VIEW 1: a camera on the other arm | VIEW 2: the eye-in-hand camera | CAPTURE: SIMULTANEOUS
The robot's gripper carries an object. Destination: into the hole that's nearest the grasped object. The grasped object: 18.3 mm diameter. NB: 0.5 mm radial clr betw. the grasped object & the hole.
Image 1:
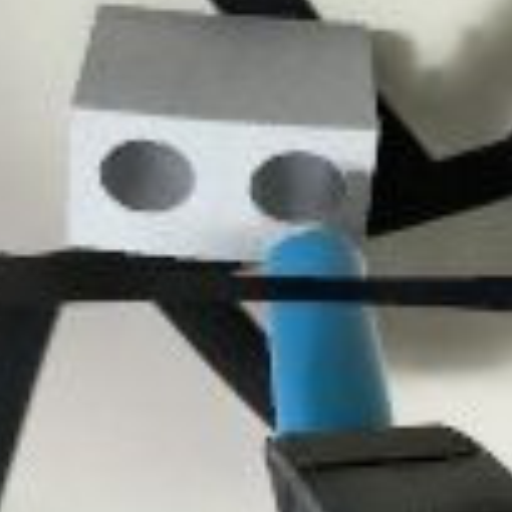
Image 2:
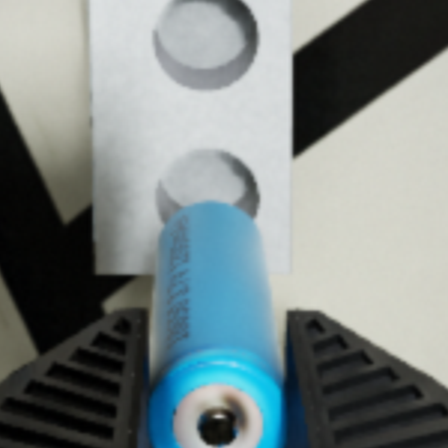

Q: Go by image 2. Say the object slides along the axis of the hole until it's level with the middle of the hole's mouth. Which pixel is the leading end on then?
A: (208, 213)

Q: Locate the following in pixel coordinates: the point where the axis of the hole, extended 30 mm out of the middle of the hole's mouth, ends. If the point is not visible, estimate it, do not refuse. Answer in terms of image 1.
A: (298, 278)

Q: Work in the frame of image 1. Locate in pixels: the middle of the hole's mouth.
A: (297, 188)

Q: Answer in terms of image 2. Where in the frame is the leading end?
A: (210, 250)

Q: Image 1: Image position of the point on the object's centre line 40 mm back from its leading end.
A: (333, 408)

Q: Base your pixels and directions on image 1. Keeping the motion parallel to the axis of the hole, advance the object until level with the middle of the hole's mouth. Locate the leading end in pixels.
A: (311, 188)

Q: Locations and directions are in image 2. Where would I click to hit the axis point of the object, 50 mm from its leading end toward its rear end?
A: (215, 371)

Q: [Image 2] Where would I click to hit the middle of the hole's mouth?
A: (207, 198)

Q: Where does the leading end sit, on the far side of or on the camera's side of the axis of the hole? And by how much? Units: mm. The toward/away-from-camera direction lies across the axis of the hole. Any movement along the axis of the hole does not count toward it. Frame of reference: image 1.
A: 0 mm

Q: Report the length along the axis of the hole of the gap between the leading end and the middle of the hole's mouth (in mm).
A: 26 mm

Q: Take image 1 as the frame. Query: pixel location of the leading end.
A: (313, 264)
